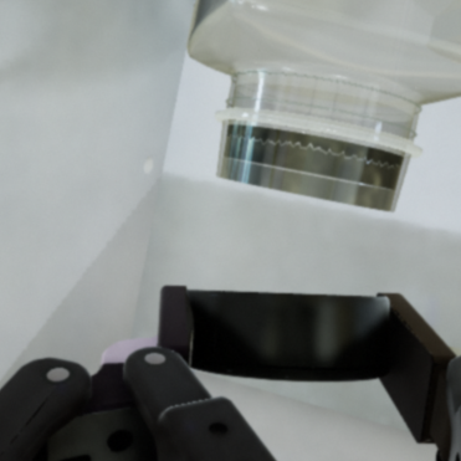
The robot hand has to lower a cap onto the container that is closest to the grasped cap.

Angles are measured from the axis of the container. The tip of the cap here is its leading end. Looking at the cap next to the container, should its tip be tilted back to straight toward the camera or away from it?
Its tip should be tilted back toward the camera.
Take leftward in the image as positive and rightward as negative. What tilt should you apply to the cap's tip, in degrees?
-11°
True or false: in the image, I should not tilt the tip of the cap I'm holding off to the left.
True
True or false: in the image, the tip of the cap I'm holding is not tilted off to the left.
False
